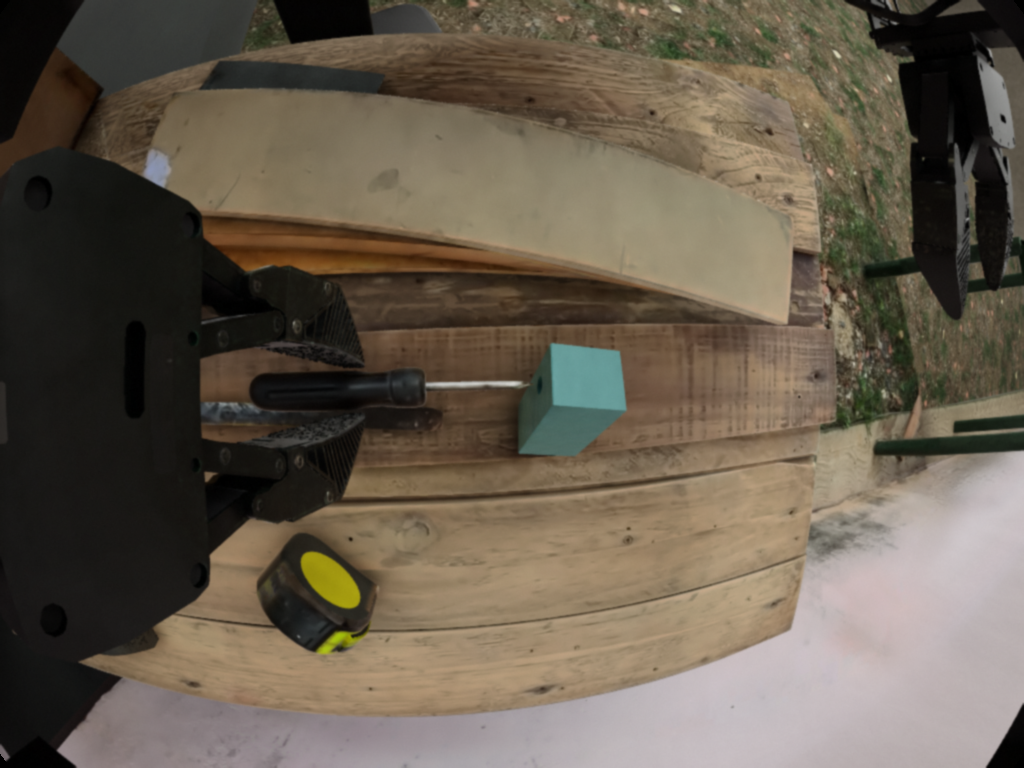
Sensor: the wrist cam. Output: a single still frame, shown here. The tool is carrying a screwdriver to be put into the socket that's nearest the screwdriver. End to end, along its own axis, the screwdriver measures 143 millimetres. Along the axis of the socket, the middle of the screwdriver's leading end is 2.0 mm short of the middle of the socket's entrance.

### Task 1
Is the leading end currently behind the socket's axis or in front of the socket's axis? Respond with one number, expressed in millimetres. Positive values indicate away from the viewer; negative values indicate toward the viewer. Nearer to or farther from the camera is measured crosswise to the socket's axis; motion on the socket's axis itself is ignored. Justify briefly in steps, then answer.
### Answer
Leading end at (533, 384), socket at (539, 385)
Gap along the axis ≈ 2.0 mm
Pushed straight in, it lands at (537, 384)
Its miss has a component of 2.3 px away from the viewer
Scale that way ≈ 0.47 px/mm
Offset = 2.3 / 0.47 = 4.9 mm
Final answer: 4.9
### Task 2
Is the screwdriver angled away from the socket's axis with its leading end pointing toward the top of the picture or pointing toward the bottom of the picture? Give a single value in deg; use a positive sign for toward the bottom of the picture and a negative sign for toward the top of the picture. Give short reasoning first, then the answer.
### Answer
Leading end at (533, 384)
50 mm back along its center line: (430, 386)
If it were straight, that would be at (430, 375)
The difference has a component of 11.1 px toward the bottom of the picture
At about 2.1 px/mm, that's 11.1 / 2.1 = 5.3 mm
Its rear end leans asin(5.3 / 50) = 6° that way, so its leading end points toward the top of the picture
Final answer: -6
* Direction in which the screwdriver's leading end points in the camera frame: [0.99, -0.02, 0.16]
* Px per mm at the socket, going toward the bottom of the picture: 2.1
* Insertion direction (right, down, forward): [0.98, 0.09, 0.17]
